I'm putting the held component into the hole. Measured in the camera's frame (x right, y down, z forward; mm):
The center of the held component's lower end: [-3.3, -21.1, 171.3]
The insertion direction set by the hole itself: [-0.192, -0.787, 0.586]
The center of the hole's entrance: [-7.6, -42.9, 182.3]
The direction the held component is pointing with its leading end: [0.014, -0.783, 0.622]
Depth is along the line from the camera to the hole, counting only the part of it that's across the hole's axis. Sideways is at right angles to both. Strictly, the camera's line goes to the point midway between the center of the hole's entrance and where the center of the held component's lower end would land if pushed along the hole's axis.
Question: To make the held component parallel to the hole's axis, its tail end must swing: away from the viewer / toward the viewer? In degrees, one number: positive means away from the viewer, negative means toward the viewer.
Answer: 3.7
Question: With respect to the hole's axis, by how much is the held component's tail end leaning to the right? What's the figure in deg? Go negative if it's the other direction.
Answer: -11.4
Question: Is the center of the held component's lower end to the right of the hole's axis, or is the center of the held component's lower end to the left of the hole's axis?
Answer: left
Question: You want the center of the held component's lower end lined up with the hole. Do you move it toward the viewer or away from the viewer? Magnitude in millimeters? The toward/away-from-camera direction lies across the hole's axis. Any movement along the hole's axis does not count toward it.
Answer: 4.1 mm toward
